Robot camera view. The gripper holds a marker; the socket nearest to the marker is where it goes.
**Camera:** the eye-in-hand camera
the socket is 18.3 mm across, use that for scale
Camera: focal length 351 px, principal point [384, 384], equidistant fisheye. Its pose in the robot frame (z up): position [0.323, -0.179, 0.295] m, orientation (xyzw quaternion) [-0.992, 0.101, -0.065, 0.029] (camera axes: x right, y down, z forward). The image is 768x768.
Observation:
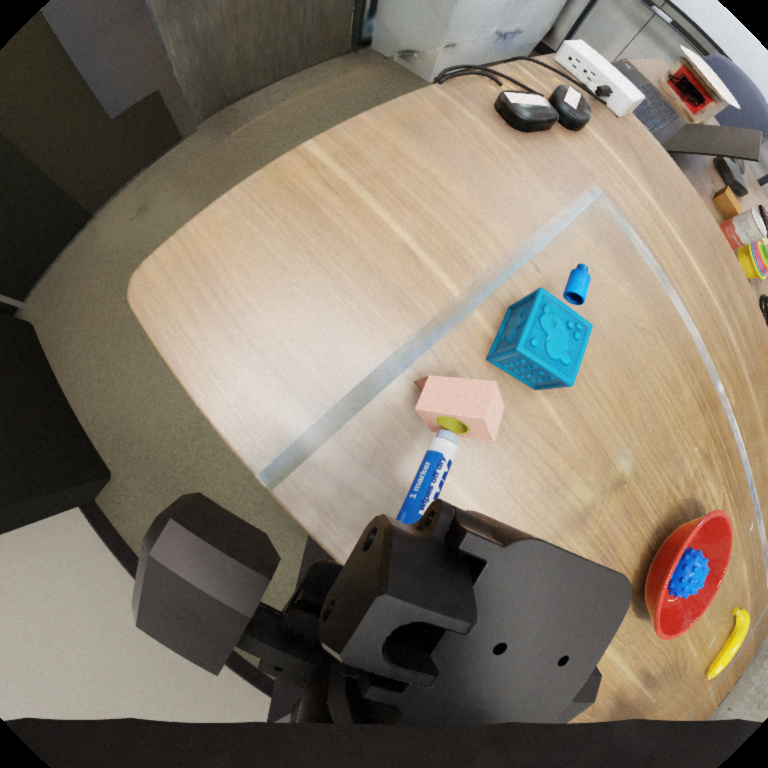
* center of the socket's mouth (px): [452, 425]
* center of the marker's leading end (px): [450, 430]
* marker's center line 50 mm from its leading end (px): [418, 506]
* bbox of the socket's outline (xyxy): [438, 417, 467, 432]
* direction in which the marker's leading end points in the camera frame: [0.42, -0.80, 0.43]
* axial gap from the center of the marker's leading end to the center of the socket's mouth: 2.8 mm
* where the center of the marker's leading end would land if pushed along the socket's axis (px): [451, 426]
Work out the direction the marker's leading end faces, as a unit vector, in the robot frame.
[0.62, 0.72, -0.32]
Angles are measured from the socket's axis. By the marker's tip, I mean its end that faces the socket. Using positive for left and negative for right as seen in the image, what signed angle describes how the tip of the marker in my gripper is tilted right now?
-2°
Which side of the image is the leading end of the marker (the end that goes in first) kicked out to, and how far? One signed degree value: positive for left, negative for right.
-2°
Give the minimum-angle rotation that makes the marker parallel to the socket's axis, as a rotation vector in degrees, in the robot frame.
[1, 0, 2]
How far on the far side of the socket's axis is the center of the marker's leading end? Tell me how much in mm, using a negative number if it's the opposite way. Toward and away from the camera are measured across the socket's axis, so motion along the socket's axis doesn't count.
2.0
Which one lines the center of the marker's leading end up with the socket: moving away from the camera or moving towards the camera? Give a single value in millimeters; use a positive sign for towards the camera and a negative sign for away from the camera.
2.0
